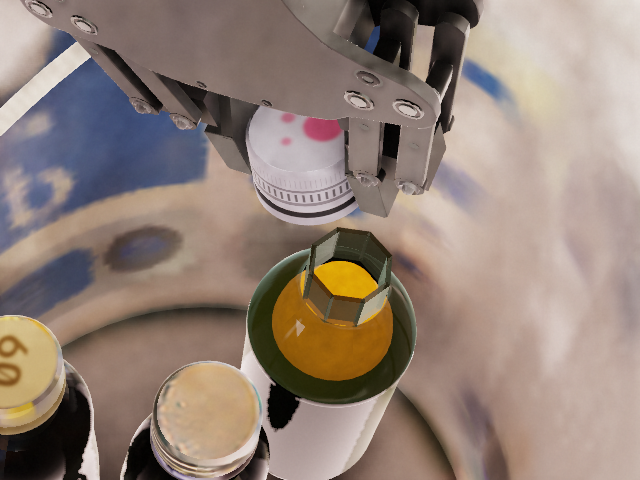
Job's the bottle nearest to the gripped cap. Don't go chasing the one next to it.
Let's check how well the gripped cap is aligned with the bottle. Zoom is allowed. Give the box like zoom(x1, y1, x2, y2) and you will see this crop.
zoom(80, 70, 410, 400)
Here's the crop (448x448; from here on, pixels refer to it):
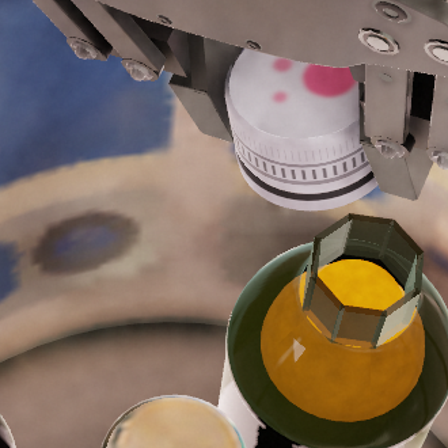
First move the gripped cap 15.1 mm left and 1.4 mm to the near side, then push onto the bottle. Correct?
Not yet. That move goes the wrong way. Tilt the gripped cap's back end 14° right and 4° to the near side, pivoting on its bottom. Move the gripped cap 15.1 mm right and 1.4 mm to the near side. Then guide it straight on.
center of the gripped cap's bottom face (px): x=317, y=146
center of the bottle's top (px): x=367, y=263
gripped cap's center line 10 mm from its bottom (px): x=311, y=110
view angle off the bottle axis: 29°
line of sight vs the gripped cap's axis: 39°
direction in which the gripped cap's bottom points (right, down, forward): [0.10, 0.59, 0.80]
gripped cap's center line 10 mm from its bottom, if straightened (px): x=324, y=116
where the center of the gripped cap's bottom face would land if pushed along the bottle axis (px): x=295, y=237
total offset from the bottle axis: 15.1 mm
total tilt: 15°
